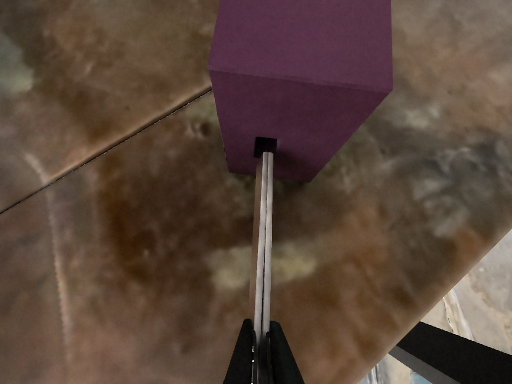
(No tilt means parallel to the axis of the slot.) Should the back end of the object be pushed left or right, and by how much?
Left, 4°
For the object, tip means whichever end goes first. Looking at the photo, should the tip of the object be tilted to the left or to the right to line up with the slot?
To the right.
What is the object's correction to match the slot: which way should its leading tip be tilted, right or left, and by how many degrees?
Right, 4 degrees
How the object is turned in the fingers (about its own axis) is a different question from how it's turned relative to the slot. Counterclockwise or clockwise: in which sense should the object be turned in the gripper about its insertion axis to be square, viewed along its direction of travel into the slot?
Counterclockwise
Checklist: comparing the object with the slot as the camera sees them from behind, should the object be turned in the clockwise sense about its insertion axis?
No
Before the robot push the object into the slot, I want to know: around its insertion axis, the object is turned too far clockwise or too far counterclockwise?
Too far clockwise
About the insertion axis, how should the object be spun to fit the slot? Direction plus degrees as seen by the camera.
CCW 8°
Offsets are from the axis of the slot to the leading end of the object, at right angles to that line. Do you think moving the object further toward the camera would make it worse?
No
